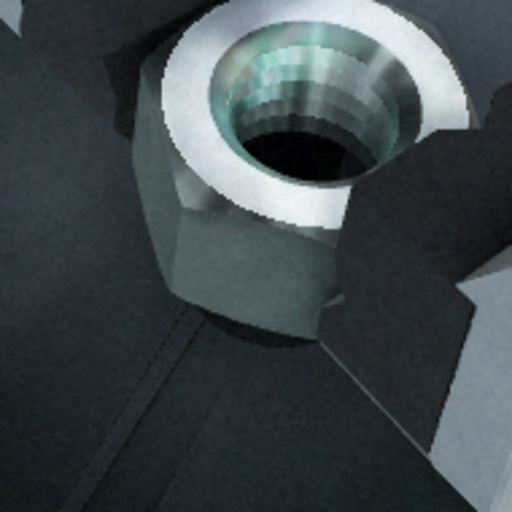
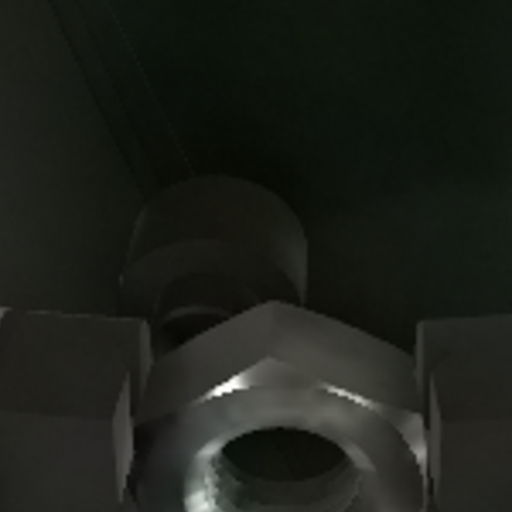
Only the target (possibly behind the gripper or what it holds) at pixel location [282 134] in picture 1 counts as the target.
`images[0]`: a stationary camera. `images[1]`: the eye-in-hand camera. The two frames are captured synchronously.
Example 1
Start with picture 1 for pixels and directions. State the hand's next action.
Tilt the held object's back end 6.5 degrees left and 4.8 degrees toward the camera, pivoting on its leading end. Move the held object 7.2 mm away from the camera. Then slide it straight on.
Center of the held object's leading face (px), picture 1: (294, 206)
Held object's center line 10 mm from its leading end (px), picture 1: (315, 103)
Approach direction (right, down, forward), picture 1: [-0.01, 0.68, 0.74]
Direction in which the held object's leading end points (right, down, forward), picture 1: [-0.12, 0.73, 0.67]
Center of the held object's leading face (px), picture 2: (284, 419)
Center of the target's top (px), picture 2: (203, 353)
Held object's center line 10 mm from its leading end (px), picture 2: (282, 495)
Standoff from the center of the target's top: 2.7 mm
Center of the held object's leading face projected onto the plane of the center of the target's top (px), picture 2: (285, 397)
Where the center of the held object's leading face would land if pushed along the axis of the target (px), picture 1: (294, 229)
